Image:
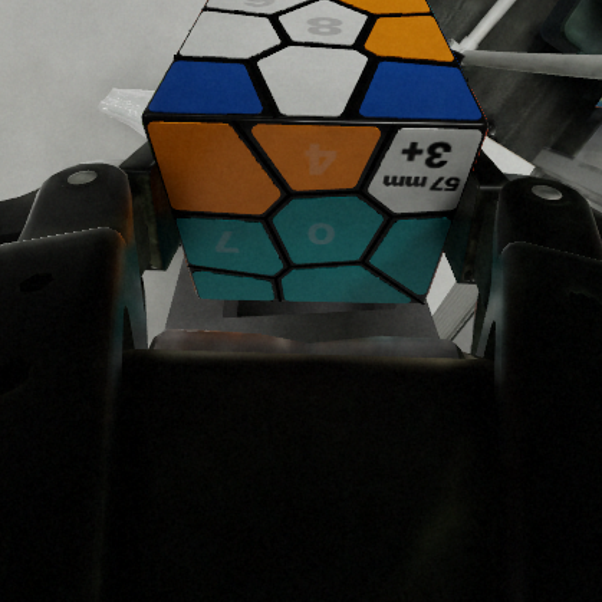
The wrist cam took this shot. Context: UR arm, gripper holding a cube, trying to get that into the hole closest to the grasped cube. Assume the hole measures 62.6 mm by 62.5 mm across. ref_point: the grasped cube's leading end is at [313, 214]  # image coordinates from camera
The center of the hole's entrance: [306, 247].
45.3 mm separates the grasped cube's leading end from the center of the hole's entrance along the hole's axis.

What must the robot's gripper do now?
Tilt the cube's rear end 8 degrees away from the camera, pivoting on its leading end. Twist it 5 degrees counterclockwise, as seen from its rear end. Move the cube 2 mm left and 29 mm away from the camera. Then slide it straight in.
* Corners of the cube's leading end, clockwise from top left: [234, 149], [395, 153], [426, 306], [195, 301]
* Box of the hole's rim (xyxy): [221, 197, 397, 318]
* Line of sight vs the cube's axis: 40 degrees
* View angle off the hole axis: 43 degrees
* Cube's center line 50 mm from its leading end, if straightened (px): [316, 56]
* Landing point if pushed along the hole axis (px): [311, 309]
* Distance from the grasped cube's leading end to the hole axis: 30 mm
